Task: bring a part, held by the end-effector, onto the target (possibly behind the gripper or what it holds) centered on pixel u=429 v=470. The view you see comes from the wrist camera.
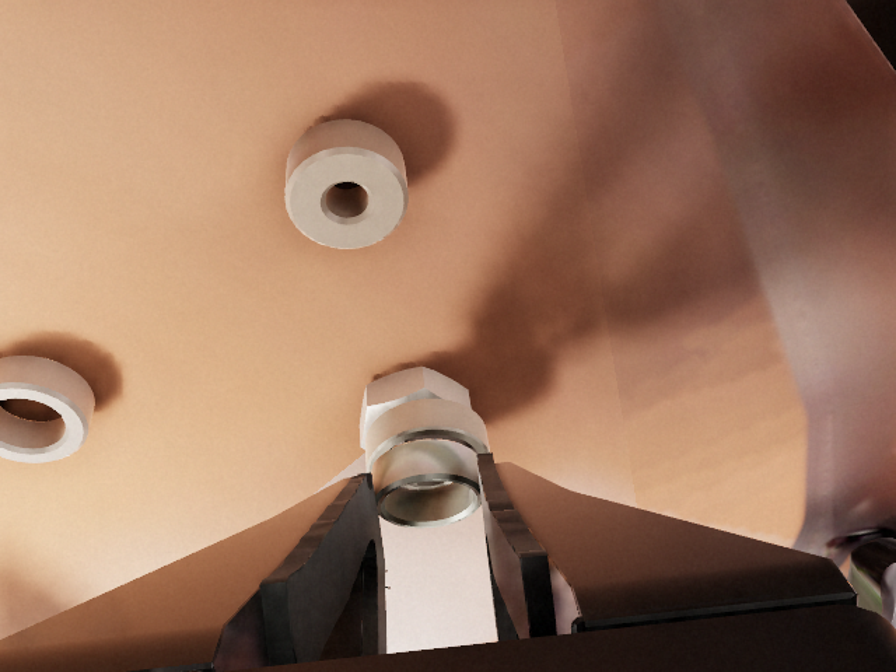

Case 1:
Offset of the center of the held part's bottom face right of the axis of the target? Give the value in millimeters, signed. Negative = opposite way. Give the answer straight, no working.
-0.5
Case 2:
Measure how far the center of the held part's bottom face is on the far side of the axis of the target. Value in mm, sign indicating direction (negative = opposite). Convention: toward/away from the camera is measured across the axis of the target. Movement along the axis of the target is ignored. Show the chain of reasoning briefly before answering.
Leading end at (425, 465), target at (429, 470)
Gap along the axis ≈ 5.7 mm
Pushed straight on, it lands at (423, 439)
Its miss has a component of 31.8 px toward the camera
Scale that way ≈ 3.83 px/mm
Offset = 31.8 / 3.83 = 8.3 mm
Final answer: -8.3
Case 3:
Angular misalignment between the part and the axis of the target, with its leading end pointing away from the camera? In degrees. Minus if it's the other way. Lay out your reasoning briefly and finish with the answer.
If it were straight, the part would be seen about 51° from end-on
It's seen about 60° from end-on
Its rear end leans 60 - 51 = 9° away from the camera, so its leading end points toward the camera
Final answer: -9
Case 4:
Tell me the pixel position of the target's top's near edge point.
(425, 428)
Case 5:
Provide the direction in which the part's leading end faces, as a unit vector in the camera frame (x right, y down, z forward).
[-0.09, -0.79, 0.61]
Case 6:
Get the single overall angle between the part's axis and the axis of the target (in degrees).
9°
